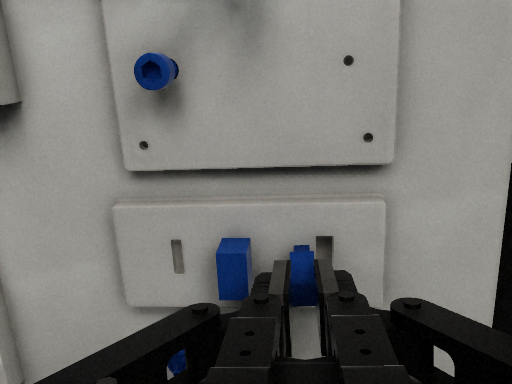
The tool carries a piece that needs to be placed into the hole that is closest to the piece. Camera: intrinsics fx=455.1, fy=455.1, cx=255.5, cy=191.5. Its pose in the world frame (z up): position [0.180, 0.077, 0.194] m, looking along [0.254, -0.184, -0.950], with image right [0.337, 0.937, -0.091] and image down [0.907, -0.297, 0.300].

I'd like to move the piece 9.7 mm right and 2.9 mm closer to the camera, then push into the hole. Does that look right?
Yes. It's already straight, so go ahead.
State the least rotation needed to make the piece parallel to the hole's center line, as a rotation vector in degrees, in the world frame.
[1, 0, 0]
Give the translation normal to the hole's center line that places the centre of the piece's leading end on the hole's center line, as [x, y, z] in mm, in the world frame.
[-0.5, 10.1, 0.0]
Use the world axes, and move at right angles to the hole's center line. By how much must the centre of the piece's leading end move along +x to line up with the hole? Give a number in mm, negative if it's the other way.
-0.5
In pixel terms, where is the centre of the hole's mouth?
(324, 257)
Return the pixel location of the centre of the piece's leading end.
(302, 264)
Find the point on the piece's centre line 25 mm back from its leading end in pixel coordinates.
(303, 294)
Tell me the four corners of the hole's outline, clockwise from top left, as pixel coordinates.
(315, 236), (333, 236), (334, 277), (316, 277)
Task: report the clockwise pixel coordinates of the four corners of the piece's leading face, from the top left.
(293, 245), (309, 244), (311, 283), (296, 284)
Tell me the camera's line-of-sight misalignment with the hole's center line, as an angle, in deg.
26°
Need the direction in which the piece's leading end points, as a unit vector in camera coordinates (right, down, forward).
[0.08, -0.29, 0.95]
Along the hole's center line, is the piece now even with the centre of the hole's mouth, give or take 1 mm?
yes
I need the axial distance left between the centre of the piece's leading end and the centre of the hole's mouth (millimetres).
0.2 mm
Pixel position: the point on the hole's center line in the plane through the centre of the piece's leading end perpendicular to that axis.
(324, 257)
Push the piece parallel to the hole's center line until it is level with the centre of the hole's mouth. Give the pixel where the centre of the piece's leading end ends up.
(302, 264)
